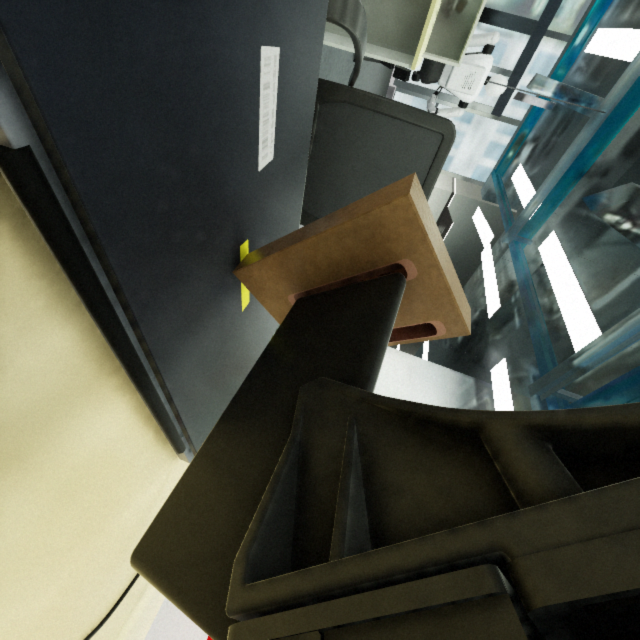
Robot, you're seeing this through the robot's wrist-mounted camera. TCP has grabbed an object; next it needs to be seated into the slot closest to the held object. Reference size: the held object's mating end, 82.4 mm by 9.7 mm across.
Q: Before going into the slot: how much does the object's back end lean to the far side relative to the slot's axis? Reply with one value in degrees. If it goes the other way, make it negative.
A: -1
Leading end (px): (346, 289)
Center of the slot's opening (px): (344, 288)
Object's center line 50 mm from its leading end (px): (317, 346)
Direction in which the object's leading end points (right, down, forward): [0.37, -0.68, 0.63]
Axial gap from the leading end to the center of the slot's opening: 3.0 mm
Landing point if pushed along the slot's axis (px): (347, 286)
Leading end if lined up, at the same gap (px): (342, 291)
